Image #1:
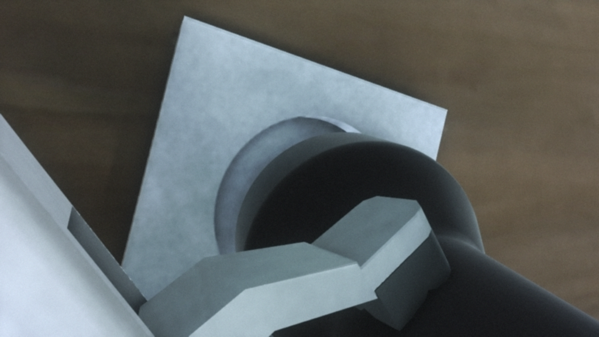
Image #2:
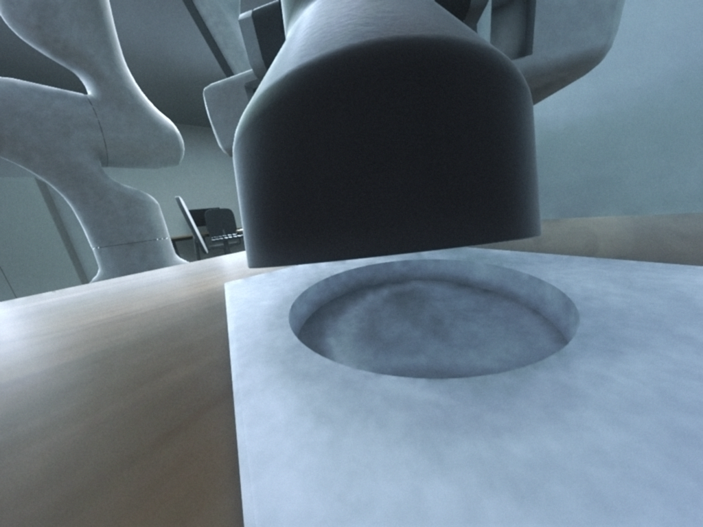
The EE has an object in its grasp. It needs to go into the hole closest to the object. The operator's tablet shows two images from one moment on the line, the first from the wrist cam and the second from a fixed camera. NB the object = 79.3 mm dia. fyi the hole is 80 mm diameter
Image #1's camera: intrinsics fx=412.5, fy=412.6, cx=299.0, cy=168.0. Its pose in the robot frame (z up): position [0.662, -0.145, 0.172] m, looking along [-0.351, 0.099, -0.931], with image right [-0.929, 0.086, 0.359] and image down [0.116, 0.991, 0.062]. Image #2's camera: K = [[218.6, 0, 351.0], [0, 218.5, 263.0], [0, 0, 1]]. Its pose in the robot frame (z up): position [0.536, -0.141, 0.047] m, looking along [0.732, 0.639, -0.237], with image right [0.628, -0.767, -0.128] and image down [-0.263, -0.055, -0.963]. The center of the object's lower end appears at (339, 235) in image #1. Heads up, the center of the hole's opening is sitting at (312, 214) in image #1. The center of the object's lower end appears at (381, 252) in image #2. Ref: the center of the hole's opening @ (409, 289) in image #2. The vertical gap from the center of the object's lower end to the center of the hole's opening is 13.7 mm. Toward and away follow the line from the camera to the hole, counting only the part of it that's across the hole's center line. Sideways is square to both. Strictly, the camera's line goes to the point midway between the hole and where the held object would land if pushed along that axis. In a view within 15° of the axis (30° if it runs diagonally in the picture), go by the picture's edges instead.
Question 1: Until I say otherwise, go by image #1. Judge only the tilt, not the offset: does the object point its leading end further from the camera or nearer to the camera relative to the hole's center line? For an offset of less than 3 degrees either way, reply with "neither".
Further
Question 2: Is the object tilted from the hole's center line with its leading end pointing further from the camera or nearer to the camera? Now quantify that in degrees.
4 degrees further
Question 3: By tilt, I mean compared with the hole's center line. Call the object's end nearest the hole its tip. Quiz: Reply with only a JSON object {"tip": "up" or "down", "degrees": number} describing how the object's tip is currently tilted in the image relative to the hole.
{"tip": "up", "degrees": 10}
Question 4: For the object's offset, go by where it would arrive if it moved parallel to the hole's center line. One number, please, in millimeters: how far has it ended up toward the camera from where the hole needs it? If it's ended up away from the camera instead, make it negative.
-7.6 mm
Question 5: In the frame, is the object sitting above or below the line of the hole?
Below
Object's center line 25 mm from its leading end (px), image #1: (363, 261)
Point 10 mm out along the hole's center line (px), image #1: (322, 218)
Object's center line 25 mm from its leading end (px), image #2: (373, 174)
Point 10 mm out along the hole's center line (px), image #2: (407, 260)
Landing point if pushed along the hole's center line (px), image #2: (385, 291)
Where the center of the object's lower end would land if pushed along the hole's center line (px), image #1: (324, 228)
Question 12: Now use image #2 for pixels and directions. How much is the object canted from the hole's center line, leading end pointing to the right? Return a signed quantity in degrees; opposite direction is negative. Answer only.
1
